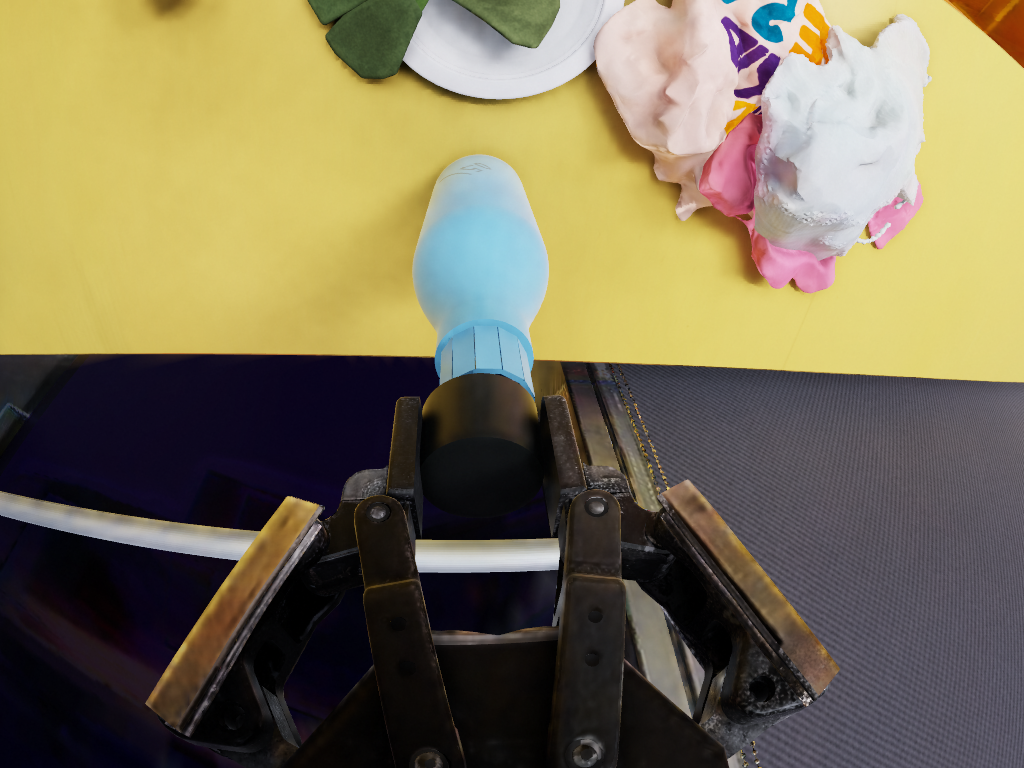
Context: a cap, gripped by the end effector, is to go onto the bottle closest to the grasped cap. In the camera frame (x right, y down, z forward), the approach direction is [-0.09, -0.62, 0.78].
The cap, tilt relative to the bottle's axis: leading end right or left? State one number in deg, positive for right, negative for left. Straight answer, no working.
0.4
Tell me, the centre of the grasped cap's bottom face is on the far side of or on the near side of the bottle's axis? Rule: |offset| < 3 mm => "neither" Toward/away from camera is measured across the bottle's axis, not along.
neither
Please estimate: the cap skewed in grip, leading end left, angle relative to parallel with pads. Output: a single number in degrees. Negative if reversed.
-0.1
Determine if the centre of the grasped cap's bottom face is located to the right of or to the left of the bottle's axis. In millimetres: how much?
left, 2.6 mm
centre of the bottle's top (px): (486, 407)
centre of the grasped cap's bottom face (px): (479, 418)
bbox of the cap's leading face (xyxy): [421, 373, 536, 458]
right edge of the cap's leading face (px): (537, 415)
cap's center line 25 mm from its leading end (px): (482, 477)
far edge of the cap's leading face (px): (482, 458)
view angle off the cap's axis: 42.3°
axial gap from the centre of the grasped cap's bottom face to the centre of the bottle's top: 3.4 mm
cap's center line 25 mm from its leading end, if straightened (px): (482, 477)
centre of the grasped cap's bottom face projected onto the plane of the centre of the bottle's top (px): (479, 411)
